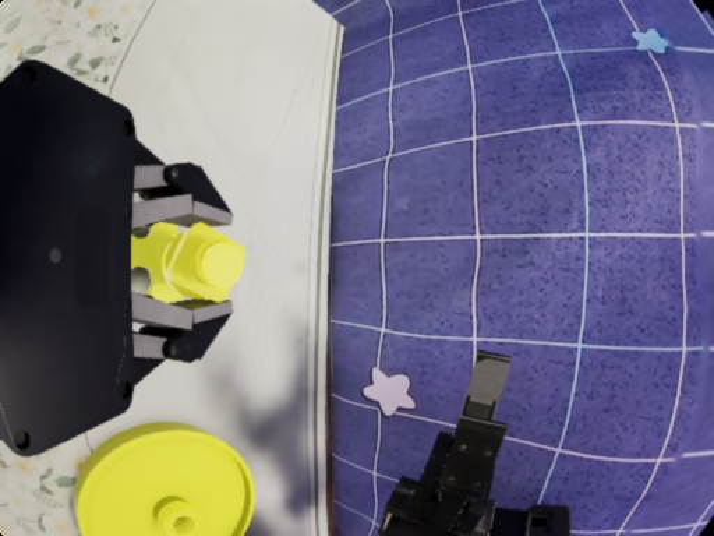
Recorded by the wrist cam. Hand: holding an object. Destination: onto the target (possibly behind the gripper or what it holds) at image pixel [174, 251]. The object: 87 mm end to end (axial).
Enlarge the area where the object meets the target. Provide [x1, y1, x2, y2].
[120, 180, 260, 320]
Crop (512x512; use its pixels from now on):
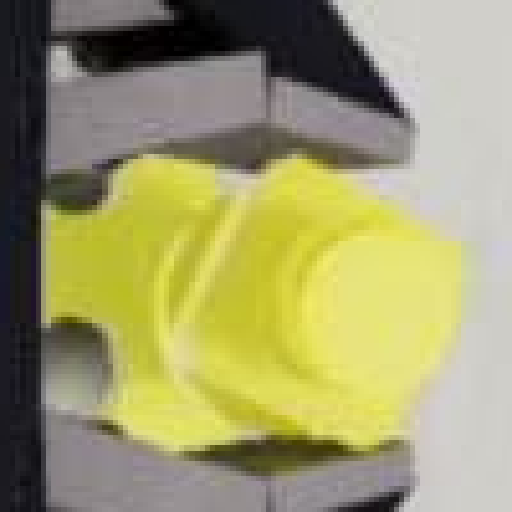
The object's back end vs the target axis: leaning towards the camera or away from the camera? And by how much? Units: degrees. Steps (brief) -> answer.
If it were straight, the object would be seen about 24° from end-on
It's seen about 9° from end-on
Its back end leans 24 - 9 = 15° towards the camera, so its leading end points away from the camera
So: Towards, 15 degrees
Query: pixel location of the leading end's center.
x=258, y=308
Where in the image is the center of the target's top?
x=198, y=262
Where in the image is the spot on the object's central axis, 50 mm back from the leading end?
x=309, y=305
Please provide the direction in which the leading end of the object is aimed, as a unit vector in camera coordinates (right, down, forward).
[-0.64, 0.00, 0.77]
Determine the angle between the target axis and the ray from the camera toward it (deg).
21 degrees
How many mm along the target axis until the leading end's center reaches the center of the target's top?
Hard to tell from this far: roughly 19 to 45 mm. A closer look would help.
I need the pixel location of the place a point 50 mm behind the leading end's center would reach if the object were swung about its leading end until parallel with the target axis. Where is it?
x=388, y=302
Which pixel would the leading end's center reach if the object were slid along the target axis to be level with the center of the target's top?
x=200, y=312
